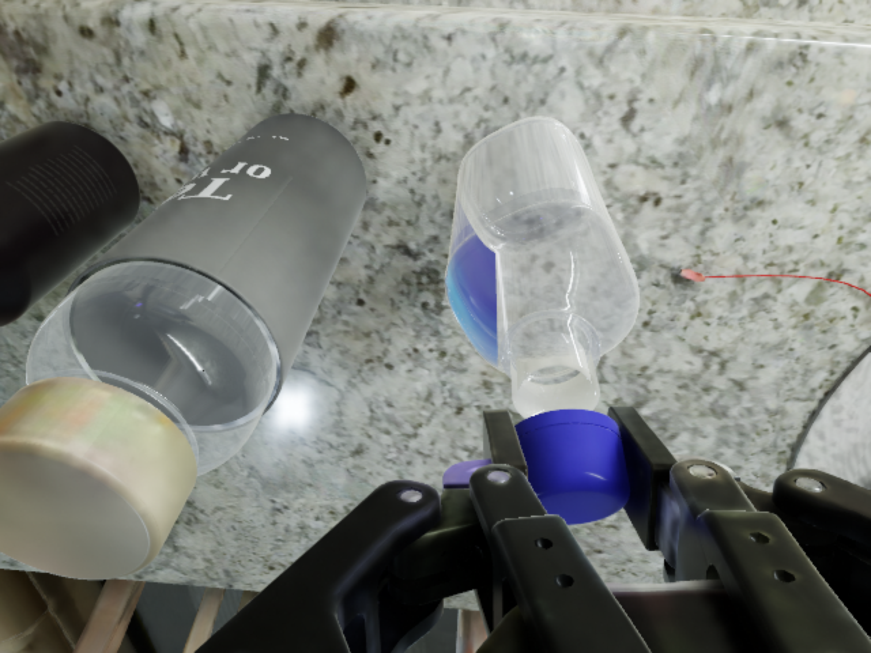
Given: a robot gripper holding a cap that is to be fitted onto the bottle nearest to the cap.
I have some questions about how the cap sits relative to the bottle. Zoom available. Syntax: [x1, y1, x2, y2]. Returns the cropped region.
[460, 330, 670, 540]
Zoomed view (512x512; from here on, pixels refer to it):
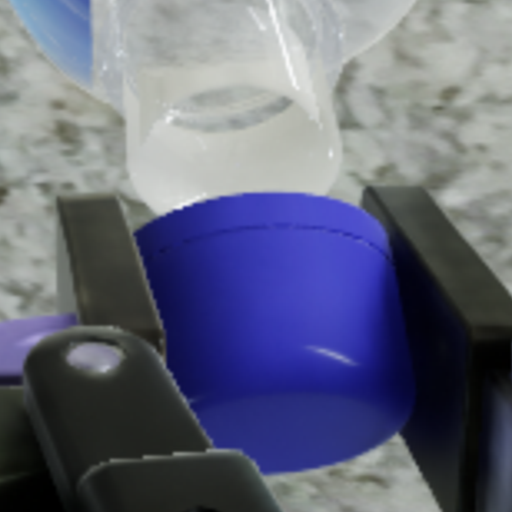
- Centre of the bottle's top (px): (233, 158)
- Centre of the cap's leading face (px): (248, 258)
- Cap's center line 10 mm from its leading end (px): (261, 343)
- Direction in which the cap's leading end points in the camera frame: [-0.01, -0.79, 0.62]
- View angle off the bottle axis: 41°
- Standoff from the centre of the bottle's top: 16.4 mm
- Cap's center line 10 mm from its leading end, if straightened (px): (258, 327)
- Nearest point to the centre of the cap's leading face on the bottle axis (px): (247, 256)
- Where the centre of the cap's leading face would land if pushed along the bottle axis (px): (234, 160)
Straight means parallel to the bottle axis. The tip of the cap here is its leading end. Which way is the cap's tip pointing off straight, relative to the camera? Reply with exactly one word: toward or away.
toward
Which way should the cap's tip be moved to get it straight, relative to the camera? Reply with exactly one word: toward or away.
away
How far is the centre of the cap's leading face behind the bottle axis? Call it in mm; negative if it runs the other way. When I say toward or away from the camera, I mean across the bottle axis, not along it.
0.3
